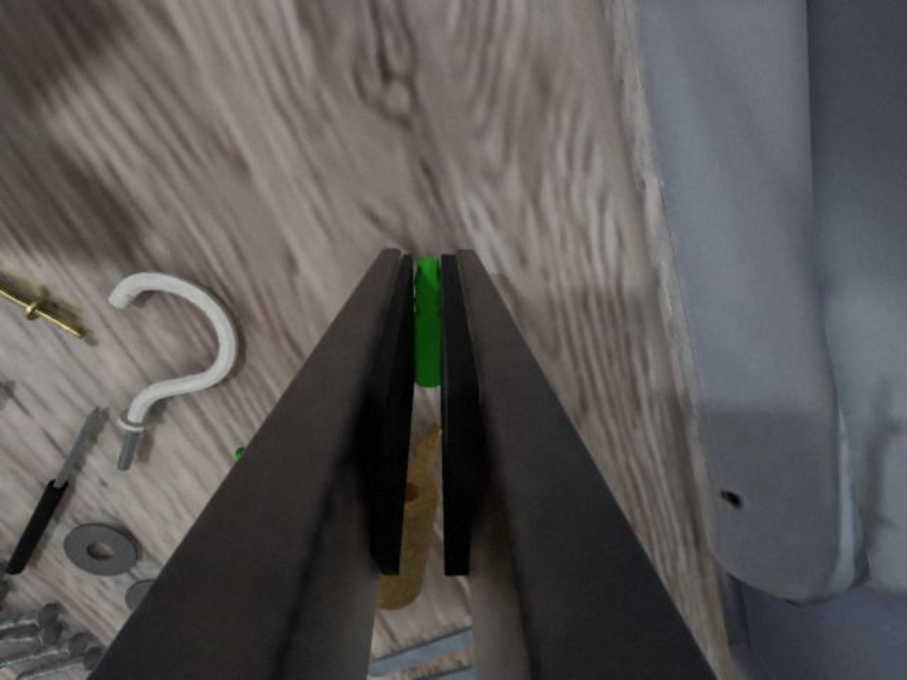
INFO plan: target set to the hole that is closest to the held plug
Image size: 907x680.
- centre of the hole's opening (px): [404, 491]
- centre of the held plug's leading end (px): [429, 380]
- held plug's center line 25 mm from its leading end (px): [428, 273]
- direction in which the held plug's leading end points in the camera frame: [-0.02, 0.91, 0.41]
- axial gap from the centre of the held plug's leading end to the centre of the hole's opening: 32.0 mm
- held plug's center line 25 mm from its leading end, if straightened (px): [446, 273]
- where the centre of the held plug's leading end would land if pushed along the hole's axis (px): [410, 491]
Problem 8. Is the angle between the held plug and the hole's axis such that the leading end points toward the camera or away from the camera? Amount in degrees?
away, 4°
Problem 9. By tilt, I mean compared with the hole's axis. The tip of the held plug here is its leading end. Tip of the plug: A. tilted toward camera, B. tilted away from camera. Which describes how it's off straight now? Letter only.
B
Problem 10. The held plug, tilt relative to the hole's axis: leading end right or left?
right
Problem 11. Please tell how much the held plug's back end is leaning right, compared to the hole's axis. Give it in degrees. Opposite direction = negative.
-9
